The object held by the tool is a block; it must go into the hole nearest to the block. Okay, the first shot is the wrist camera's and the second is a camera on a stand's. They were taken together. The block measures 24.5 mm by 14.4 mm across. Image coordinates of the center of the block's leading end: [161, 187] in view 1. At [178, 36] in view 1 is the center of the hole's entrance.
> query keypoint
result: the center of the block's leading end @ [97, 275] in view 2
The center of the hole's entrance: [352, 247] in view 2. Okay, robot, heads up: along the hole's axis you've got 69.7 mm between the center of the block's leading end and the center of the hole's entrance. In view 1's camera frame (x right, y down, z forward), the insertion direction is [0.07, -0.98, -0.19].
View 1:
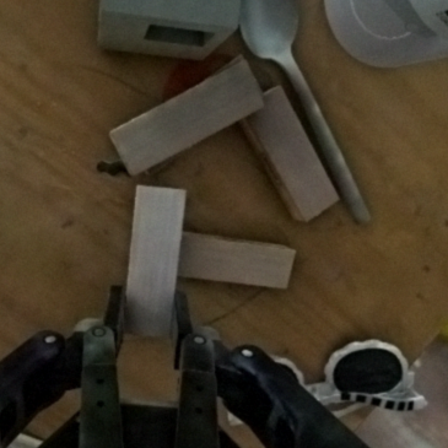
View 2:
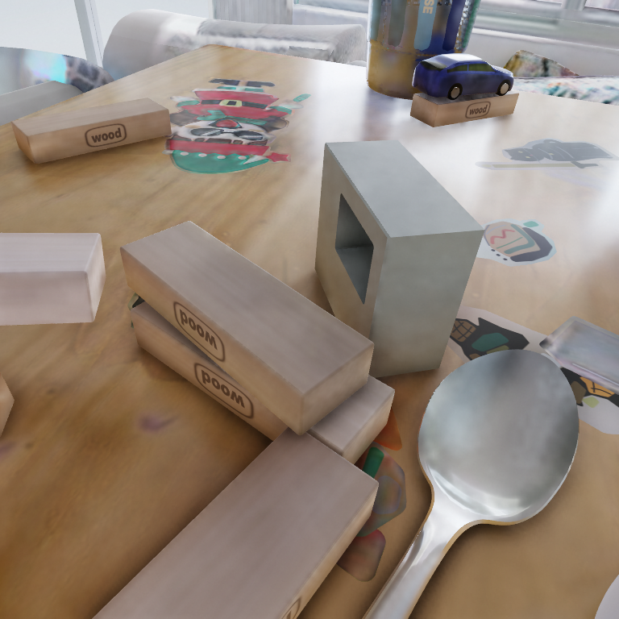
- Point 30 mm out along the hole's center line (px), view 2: [248, 255]
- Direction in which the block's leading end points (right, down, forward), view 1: [0.10, -0.99, -0.12]
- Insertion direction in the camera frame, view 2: [0.97, -0.11, 0.22]

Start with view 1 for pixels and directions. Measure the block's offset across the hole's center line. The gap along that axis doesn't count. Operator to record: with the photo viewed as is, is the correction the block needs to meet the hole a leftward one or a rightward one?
Rightward

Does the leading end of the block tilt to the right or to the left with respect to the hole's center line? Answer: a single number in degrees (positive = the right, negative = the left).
1

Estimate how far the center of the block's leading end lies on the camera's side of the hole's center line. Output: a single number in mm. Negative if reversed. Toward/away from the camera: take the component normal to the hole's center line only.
-3
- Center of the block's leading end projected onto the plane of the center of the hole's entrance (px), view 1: [173, 38]
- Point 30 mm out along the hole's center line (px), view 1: [172, 104]

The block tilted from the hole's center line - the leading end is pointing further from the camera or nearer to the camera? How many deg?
4 degrees further
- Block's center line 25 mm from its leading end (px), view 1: [155, 236]
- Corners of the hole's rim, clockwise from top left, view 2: [340, 191], [374, 245], [364, 306], [334, 248]
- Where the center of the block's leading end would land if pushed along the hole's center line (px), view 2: [349, 253]

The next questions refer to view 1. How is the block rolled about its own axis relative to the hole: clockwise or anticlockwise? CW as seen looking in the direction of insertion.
Anticlockwise
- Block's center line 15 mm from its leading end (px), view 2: [35, 276]

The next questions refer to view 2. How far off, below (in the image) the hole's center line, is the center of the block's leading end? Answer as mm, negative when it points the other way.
2
